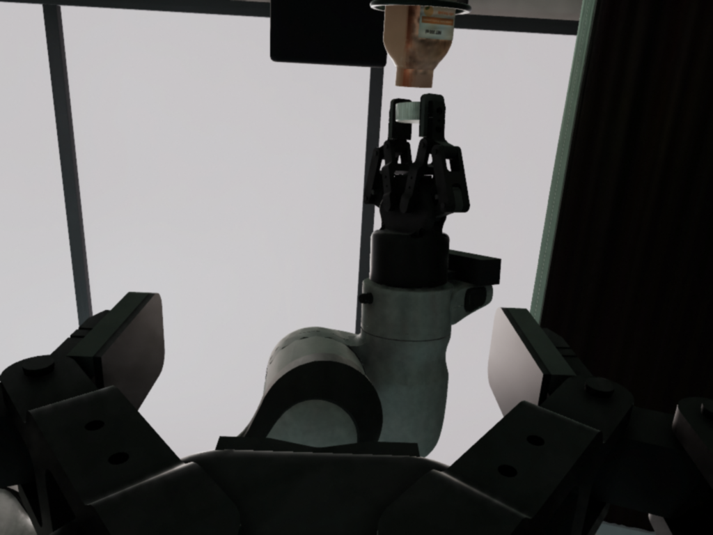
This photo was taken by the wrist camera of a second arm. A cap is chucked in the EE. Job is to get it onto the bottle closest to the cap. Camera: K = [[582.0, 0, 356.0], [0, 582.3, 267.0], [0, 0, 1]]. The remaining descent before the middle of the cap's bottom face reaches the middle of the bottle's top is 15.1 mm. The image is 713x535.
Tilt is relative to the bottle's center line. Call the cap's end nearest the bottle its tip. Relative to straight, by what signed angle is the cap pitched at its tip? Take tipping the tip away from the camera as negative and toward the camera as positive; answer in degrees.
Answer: -10°
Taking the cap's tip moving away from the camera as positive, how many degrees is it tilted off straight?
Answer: 10°
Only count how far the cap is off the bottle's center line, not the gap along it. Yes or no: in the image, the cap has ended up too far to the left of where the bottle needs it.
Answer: No
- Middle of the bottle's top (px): (413, 86)
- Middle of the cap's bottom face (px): (417, 104)
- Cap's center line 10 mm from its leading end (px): (417, 115)
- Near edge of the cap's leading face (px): (418, 101)
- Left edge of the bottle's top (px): (394, 85)
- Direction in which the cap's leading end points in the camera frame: [0.02, -0.99, -0.16]
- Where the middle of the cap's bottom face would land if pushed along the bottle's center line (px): (419, 87)
